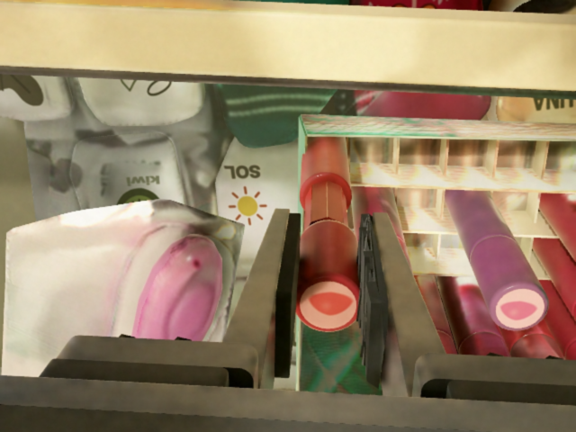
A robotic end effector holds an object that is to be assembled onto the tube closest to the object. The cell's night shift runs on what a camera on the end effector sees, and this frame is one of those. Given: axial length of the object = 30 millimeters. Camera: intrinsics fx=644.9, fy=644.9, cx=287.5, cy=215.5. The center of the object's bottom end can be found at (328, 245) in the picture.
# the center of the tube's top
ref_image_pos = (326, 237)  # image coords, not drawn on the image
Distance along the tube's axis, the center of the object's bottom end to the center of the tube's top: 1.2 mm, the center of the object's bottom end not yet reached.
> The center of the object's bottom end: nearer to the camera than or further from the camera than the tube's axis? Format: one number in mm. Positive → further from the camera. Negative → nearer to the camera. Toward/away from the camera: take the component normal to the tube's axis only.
2
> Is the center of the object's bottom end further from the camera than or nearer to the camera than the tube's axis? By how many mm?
Further, 2 mm
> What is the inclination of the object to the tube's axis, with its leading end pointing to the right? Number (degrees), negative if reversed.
1
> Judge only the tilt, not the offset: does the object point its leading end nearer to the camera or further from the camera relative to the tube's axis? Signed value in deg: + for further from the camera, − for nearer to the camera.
1
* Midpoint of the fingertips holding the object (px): (329, 247)
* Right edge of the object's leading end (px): (358, 245)
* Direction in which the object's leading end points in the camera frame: [0.06, -0.44, 0.90]
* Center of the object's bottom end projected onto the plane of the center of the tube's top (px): (328, 243)
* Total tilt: 1 degree
